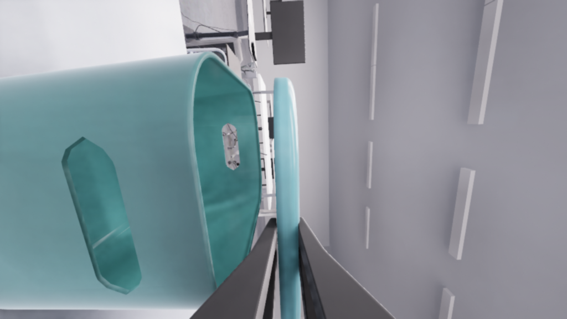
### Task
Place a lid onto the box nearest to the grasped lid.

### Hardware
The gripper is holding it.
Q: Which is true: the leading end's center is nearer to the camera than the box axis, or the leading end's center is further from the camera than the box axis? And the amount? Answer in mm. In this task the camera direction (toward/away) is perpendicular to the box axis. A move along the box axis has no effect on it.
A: Unclear from this view: probably between 0.0 mm and 25.0 mm further. A closer look or another angle would help.
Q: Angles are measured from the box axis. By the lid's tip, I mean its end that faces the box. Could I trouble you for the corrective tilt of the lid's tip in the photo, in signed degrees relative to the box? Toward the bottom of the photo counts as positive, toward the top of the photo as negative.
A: +2°
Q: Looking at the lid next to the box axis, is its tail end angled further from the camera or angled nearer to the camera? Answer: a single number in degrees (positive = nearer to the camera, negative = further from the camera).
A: 1
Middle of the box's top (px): [247, 160]
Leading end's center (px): [280, 174]
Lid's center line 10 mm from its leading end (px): [289, 174]
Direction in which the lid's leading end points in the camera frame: [-1.00, 0.03, 0.00]
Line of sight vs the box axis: 80°
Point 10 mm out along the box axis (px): [257, 160]
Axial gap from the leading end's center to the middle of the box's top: 34.5 mm
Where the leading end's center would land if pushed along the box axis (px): [250, 176]
